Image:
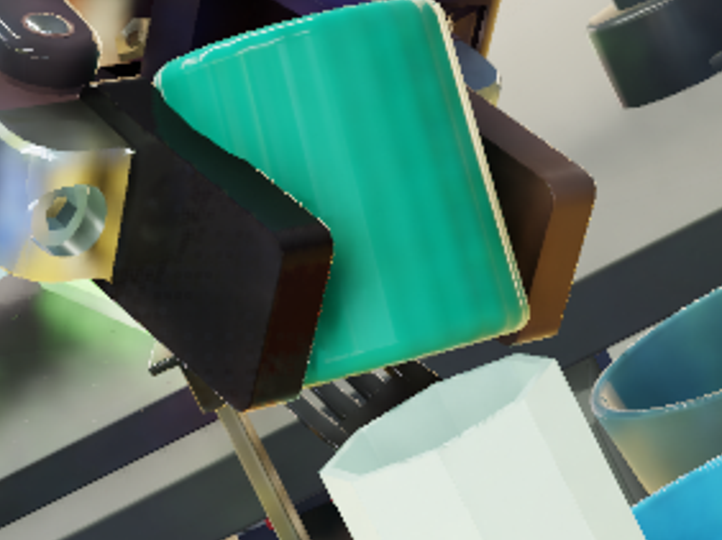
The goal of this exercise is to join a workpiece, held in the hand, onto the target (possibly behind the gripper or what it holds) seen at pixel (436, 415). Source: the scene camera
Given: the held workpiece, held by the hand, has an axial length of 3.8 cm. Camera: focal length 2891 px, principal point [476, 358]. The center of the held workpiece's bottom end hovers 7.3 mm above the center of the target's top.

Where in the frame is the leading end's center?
[383, 366]

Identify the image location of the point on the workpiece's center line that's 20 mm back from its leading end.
[337, 192]

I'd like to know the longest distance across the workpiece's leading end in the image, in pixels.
309

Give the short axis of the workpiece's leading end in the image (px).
4

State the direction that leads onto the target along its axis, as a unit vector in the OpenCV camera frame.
[0.44, 0.87, 0.22]

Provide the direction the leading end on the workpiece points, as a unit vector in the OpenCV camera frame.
[0.26, 0.97, 0.02]

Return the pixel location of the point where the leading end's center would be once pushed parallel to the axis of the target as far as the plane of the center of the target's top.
[412, 422]

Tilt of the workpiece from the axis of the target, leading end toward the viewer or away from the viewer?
toward

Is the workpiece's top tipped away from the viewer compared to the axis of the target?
yes

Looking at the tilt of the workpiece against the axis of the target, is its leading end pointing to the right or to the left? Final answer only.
left

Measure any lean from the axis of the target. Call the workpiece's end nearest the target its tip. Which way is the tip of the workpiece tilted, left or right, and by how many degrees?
Left, 12 degrees

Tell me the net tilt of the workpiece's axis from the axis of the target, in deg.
17
